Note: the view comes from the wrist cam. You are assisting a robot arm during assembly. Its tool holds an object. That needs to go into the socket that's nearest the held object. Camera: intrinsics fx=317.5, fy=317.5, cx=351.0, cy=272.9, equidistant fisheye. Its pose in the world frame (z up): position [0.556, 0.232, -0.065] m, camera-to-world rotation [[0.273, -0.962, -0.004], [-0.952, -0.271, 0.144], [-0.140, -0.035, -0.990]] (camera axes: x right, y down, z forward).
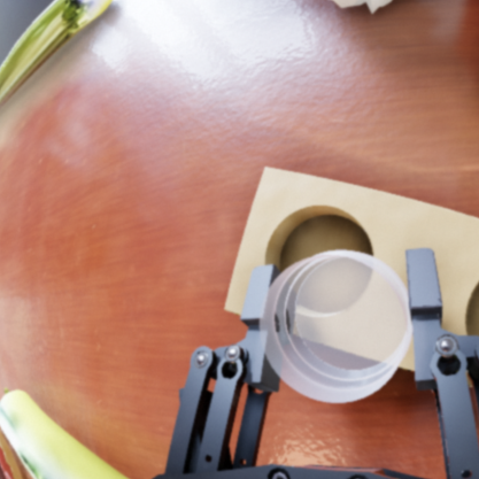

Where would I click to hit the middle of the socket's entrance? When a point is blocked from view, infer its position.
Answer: (316, 260)
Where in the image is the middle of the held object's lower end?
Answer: (350, 314)
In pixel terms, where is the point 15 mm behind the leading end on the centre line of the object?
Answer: (338, 324)
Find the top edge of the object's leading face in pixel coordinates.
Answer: (349, 255)
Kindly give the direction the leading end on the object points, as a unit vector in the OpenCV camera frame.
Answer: [0.19, -0.03, 0.98]
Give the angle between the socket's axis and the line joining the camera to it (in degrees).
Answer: 14.9
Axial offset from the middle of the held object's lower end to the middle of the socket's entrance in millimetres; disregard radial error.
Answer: Unclear when looking along the axis: probably 5 to 17 mm. A side view would settle it.
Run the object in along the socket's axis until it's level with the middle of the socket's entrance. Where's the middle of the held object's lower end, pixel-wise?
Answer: (355, 311)
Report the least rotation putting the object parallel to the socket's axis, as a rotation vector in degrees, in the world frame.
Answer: [2, 5, 0]
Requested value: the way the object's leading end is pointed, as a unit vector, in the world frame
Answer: [0.08, -0.03, -1.00]
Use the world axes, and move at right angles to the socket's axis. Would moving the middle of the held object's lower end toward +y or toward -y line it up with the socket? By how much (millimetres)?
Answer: 17 mm +y
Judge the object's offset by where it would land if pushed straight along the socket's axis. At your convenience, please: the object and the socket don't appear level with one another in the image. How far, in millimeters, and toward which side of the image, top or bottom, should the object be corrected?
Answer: Toward the top, 17 mm
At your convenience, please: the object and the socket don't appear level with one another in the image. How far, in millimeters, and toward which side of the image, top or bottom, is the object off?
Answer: Toward the bottom, 17 mm
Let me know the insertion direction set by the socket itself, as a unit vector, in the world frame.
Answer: [0.00, 0.00, -1.00]
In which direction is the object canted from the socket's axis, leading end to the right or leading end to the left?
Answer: right
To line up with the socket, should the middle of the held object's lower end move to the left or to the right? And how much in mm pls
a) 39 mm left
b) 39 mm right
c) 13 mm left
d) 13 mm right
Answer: c
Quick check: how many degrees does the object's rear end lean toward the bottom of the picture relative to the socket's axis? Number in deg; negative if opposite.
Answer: 3.9
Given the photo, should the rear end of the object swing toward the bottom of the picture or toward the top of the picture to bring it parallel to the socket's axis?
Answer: up
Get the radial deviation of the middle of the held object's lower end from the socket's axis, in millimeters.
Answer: 21
